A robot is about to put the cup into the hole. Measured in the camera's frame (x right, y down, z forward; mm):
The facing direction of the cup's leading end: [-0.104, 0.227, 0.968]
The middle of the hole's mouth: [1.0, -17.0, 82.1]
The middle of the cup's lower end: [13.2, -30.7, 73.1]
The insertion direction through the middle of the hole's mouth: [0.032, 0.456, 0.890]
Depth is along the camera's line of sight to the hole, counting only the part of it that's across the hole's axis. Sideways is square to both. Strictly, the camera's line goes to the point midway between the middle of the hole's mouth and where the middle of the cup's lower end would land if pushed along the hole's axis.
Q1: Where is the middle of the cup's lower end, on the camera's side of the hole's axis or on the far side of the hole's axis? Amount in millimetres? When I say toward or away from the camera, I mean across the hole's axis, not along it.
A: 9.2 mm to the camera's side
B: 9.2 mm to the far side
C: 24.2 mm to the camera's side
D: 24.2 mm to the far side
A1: B

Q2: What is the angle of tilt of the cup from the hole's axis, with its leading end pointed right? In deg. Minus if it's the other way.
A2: -9.0

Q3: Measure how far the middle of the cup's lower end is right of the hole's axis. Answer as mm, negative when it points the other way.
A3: 11.9

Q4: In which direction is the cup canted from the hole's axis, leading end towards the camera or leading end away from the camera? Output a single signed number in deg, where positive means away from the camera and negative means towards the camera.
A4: 13.2
